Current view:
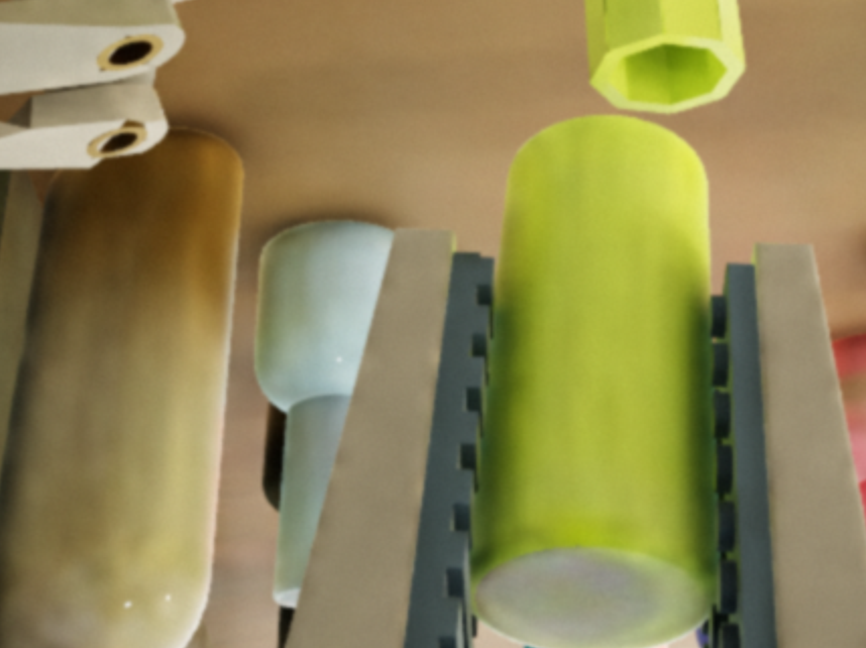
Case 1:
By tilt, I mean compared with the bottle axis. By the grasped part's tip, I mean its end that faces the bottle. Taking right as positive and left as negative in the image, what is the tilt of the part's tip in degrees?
5°

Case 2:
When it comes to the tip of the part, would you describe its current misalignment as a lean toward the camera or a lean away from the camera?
Away

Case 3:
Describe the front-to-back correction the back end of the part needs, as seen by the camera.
Leaning away from the camera

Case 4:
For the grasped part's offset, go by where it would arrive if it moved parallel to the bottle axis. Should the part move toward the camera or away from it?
toward

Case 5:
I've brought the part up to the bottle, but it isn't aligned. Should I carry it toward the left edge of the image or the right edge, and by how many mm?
The right edge, 5.8 mm

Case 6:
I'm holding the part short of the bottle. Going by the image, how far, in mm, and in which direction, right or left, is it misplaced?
5.8 mm, left
